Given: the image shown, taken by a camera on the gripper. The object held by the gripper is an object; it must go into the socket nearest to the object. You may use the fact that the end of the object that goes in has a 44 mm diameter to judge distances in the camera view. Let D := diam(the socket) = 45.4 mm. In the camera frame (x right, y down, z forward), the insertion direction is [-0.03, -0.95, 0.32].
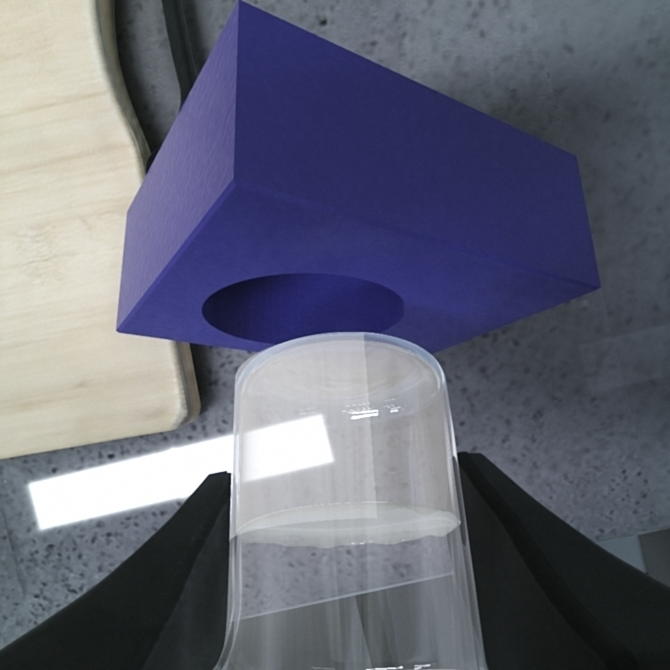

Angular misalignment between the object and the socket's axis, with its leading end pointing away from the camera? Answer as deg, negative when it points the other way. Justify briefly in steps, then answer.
If it were straight, the object would be seen about 75° from end-on
It's seen about 67° from end-on
Its tail end leans 75 - 67 = 8° closer to the camera, so its leading end points farther from the camera
=> 8
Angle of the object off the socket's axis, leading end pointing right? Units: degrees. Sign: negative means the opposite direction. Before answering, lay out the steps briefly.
Leading end at (339, 369)
50 mm back along its center line: (353, 629)
If it were straight, that would be at (348, 626)
The difference has a component of 3.8 px right
At about 5.5 px/mm, that's 3.8 / 5.5 = 0.7 mm
Its tail end leans asin(0.7 / 50) = 1° that way, so its leading end points left
=> -1
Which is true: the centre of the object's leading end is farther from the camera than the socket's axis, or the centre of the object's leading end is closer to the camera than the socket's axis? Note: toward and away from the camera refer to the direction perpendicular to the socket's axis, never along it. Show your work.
Leading end at (339, 369), socket at (304, 315)
Gap along the axis ≈ 13.4 mm
Pushed straight in, it lands at (338, 310)
Its miss has a component of 3.5 px closer to the camera
Scale that way ≈ 1.58 px/mm
Offset = 3.5 / 1.58 = 2.2 mm
=> closer
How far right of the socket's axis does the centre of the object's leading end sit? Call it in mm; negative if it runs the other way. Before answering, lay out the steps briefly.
Leading end at (339, 369), socket at (304, 315)
Gap along the axis ≈ 13.4 mm
Pushed straight in, it lands at (338, 310)
Its miss has a component of 33.3 px right
Scale that way ≈ 4.47 px/mm
Offset = 33.3 / 4.47 = 7.4 mm
=> 7.4
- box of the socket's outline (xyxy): [201, 273, 405, 345]
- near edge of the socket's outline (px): (300, 273)
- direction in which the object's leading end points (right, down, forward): [-0.04, -0.89, 0.45]
